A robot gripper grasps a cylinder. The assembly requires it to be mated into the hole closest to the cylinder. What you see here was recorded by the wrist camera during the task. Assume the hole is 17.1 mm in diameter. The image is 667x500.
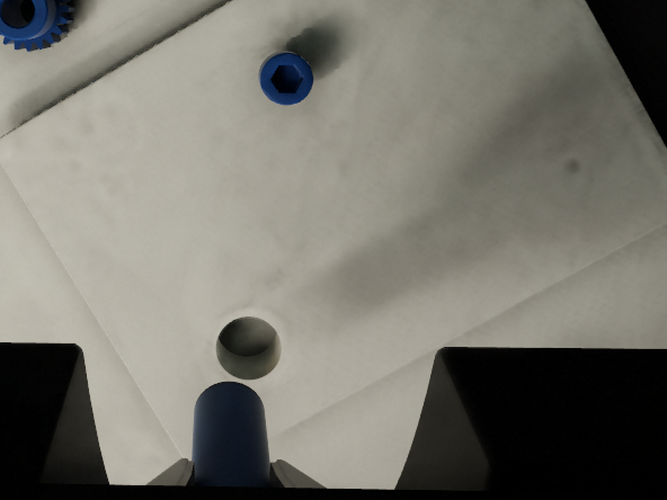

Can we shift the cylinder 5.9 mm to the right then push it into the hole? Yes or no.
No. Swing the cylinder's back end 3.9° toward the viewer, pivoting on its leading end. Then make that move, and slide it straight in.
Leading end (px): (229, 412)
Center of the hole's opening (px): (248, 348)
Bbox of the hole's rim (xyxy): [216, 317, 281, 379]
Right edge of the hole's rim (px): (281, 346)
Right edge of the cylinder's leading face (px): (264, 410)
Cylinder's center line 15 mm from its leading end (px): (230, 454)
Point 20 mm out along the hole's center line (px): (252, 383)
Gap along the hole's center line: 33.6 mm
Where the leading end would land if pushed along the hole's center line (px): (226, 348)
